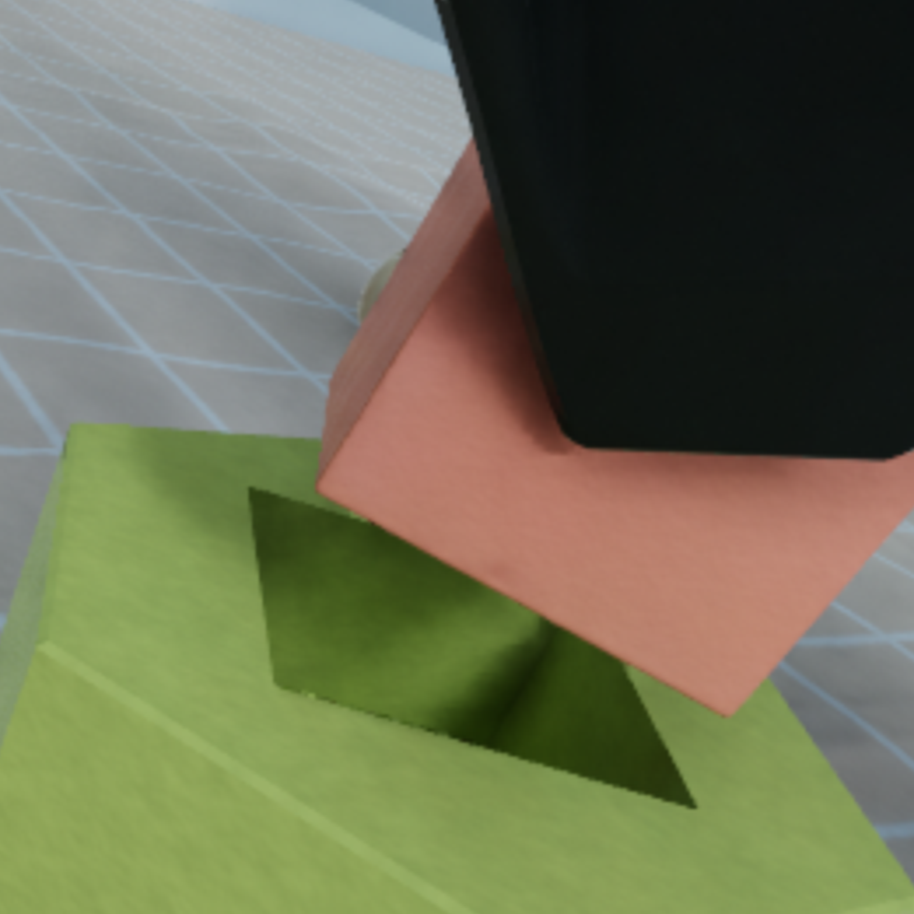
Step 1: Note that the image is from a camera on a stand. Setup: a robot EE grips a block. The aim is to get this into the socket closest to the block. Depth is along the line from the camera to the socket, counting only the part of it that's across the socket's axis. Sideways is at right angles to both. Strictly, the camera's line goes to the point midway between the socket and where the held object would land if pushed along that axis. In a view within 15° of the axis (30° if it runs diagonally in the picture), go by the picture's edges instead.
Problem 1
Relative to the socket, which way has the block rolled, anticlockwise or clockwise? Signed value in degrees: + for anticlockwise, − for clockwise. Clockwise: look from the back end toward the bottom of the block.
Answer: -11

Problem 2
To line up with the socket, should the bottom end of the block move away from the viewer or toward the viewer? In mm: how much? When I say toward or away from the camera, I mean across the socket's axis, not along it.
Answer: Away, 0.3 mm

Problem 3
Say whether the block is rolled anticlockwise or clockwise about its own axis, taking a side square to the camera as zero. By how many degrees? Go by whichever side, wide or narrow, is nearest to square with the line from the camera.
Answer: Anticlockwise, 14°

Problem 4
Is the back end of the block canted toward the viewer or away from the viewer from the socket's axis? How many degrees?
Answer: Away, 6°

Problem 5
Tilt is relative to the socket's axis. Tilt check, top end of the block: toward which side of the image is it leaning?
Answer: Right

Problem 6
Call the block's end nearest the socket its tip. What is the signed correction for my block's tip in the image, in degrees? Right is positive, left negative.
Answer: 6°
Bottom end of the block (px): x=501, y=529
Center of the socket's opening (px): x=449, y=630
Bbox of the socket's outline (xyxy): [247, 484, 702, 812]
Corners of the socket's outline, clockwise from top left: x=247, y=484, x=581, y=587, x=702, y=812, x=271, y=686
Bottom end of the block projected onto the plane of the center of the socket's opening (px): x=446, y=630
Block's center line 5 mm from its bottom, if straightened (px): x=529, y=478
